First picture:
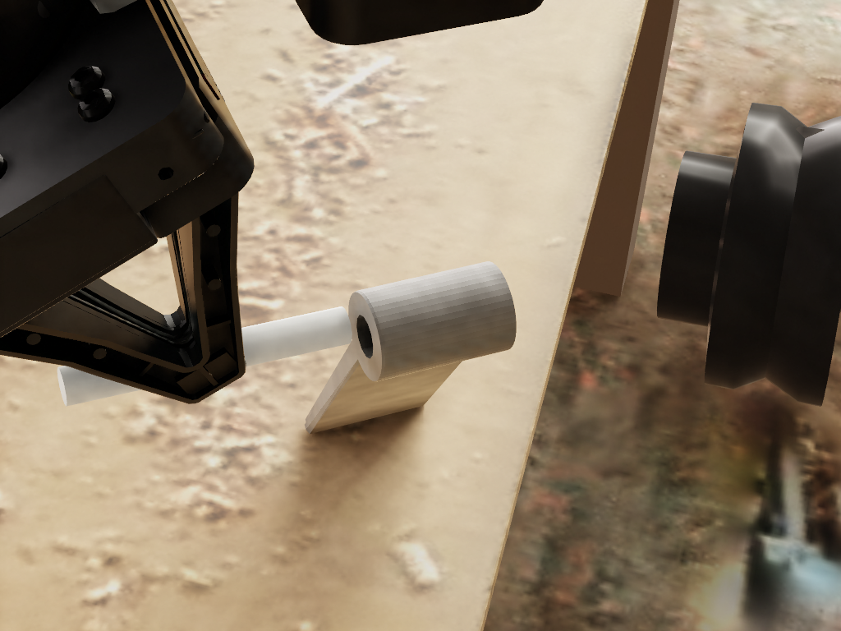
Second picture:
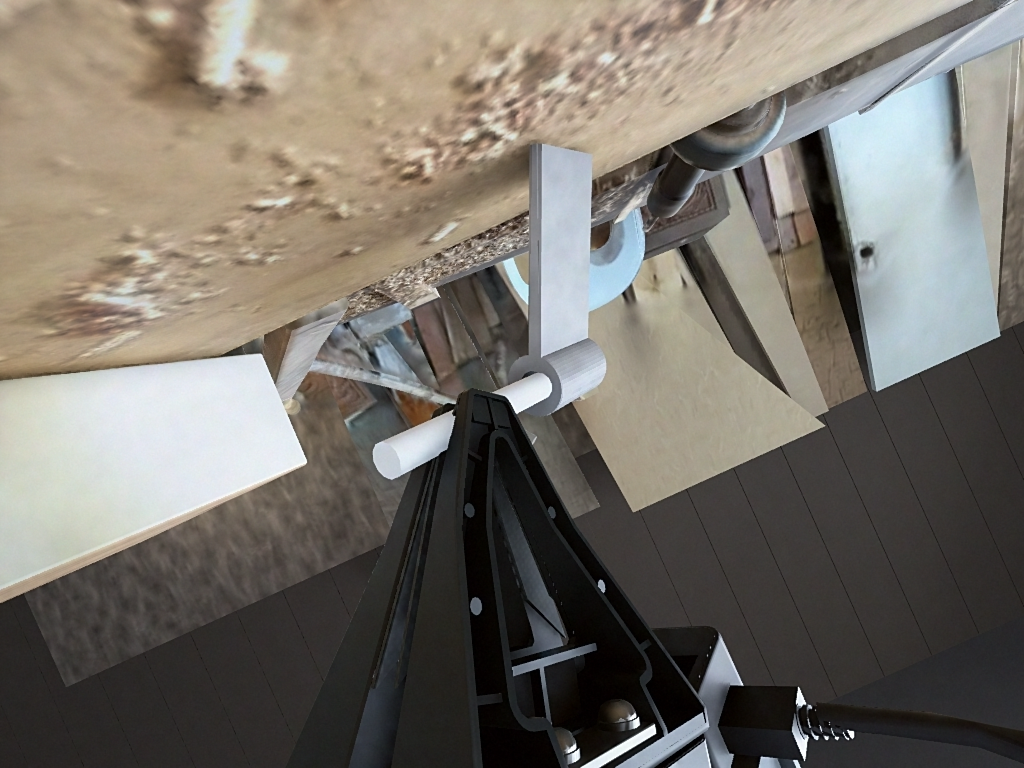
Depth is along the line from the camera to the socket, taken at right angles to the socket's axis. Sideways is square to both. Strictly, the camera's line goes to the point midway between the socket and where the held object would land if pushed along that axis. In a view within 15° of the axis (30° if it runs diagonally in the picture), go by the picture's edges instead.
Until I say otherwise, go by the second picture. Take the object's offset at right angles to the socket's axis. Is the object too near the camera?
Yes
